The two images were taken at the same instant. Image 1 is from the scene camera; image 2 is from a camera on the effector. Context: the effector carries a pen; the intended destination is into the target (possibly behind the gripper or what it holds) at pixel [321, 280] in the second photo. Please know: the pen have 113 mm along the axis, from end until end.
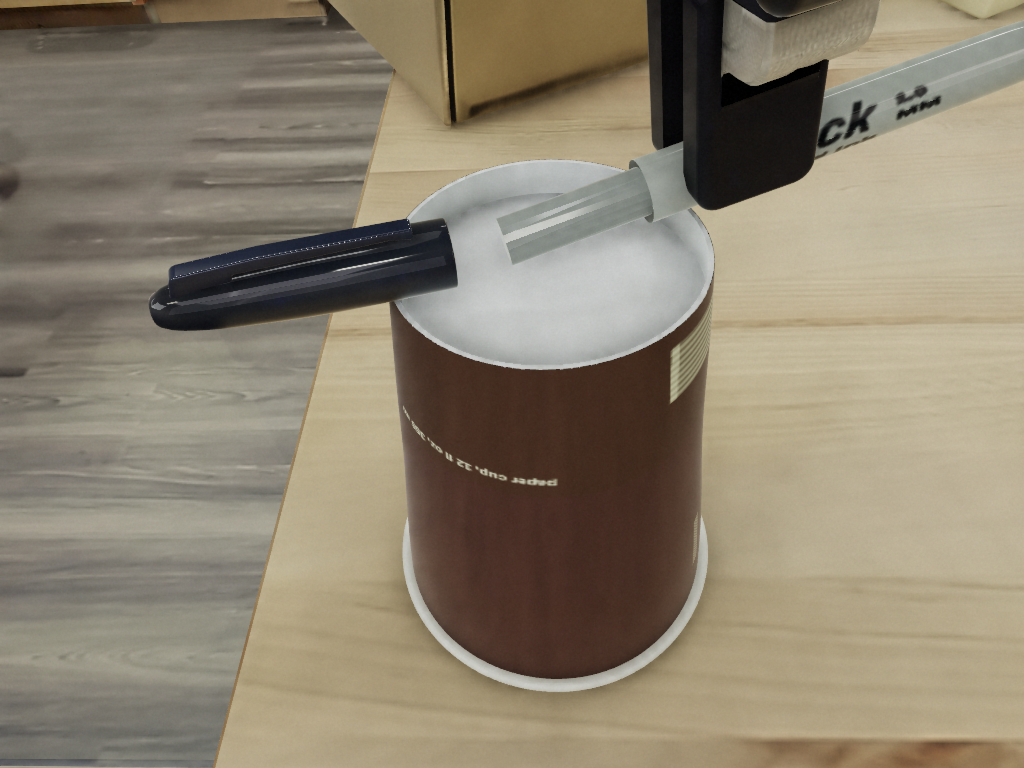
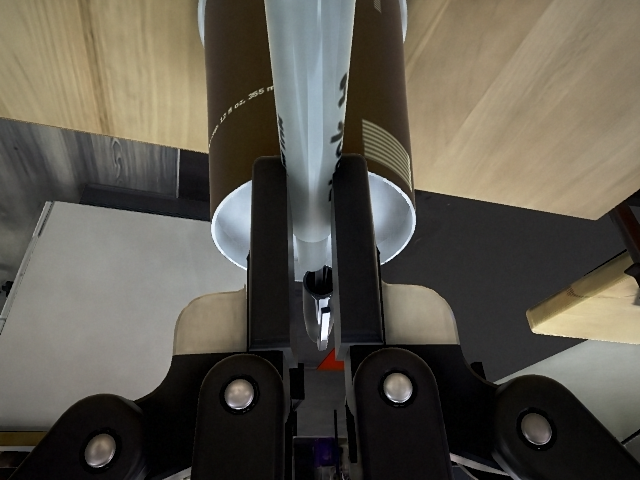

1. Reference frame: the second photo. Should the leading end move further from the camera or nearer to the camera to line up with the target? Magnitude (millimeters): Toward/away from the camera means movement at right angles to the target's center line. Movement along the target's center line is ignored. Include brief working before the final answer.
The second photo: leading end at (312, 258), target at (321, 280)
The first photo: leading end at (504, 242), target at (450, 252)
Let g be the gap along the axis, d the offset away from the second photo's camera, and s the offset to the right in the second photo
s ≈ -3.3 mm
In the second photo it looks 6.8 mm out along the axis: 0.47 g + 0.88 d + 0.02 s = 6.8
In the first photo it looks 9.9 mm out along the axis: 1.0 g - 0.04 d + 0.07 s = 9.9
Solving: g = 10.2 mm, d = 2.3 mm
Answer: nearer, 2.3 mm
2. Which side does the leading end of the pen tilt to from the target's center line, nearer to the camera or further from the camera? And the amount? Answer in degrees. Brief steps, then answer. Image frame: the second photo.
Leading end at (312, 258)
50 mm back along its center line: (311, 170)
If it were straight, that would be at (314, 136)
The difference has a component of 31.7 px nearer to the camera
At about 3.48 px/mm, that's 31.7 / 3.48 = 9.1 mm
Its rear end leans asin(9.1 / 50) = 10° that way, so its leading end points further from the camera
Answer: further, 10°
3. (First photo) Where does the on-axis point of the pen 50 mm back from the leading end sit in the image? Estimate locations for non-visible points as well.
(761, 147)
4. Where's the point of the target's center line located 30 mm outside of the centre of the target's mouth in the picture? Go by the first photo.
(613, 220)
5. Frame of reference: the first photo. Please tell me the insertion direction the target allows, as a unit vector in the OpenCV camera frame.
[-0.97, 0.22, -0.12]
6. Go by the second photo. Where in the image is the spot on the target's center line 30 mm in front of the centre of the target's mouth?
(325, 227)
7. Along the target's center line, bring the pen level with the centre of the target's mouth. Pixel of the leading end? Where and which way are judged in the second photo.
(311, 274)
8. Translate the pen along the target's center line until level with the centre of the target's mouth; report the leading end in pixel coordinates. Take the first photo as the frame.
(449, 253)
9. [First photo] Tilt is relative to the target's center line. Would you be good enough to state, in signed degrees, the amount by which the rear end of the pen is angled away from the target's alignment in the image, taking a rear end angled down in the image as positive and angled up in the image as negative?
-9°
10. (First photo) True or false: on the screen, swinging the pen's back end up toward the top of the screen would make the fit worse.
True
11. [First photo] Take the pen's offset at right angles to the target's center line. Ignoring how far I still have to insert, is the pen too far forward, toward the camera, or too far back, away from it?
It's too far back.
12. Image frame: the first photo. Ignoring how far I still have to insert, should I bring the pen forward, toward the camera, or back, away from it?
I should bring it forward.
